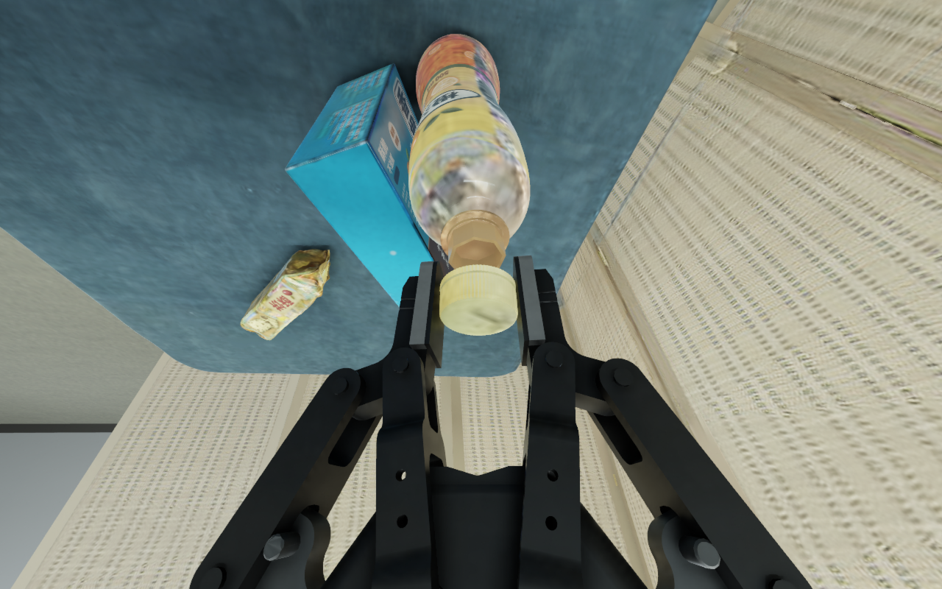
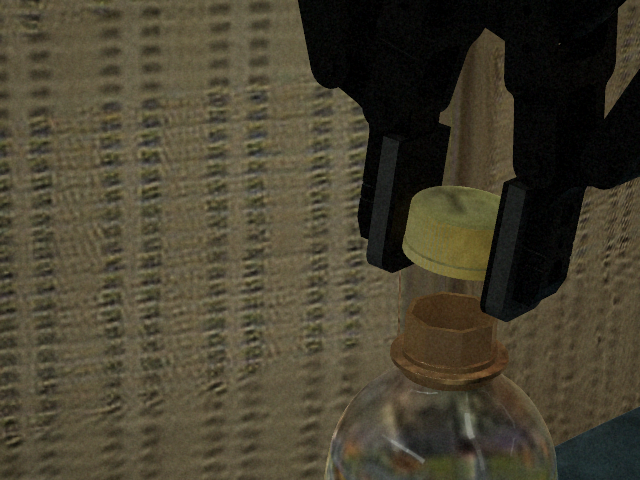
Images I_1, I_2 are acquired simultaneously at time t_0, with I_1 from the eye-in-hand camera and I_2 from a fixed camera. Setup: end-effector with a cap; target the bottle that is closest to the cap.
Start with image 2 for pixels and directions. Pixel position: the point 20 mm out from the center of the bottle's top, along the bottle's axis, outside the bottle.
x=457, y=243
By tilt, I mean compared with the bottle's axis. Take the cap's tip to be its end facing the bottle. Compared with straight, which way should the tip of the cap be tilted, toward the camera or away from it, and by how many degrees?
Away from the camera, 2°
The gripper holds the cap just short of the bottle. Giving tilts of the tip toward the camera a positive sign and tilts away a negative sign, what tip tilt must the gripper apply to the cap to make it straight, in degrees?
-2°
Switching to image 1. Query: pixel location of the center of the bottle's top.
x=476, y=258
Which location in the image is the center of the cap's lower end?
x=477, y=288
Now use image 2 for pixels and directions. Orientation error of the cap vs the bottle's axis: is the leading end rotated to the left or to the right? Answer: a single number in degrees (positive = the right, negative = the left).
-5
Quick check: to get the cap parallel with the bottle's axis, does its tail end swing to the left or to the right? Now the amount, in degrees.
Left, 5 deg
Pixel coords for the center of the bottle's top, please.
x=452, y=311
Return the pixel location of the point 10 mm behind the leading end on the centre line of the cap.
x=465, y=221
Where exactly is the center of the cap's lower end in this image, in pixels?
x=459, y=256
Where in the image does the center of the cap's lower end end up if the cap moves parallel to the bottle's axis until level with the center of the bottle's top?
x=455, y=311
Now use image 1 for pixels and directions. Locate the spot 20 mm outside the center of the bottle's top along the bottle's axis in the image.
x=479, y=294
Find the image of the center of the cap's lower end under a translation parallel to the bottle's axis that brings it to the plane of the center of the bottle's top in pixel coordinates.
x=475, y=259
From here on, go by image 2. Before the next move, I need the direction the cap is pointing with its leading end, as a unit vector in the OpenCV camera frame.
[-0.14, 0.91, 0.39]
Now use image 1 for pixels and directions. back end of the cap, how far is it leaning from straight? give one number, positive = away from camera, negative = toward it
+4°
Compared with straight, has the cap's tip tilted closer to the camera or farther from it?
Closer to the camera.
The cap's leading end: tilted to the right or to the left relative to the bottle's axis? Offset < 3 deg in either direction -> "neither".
Right
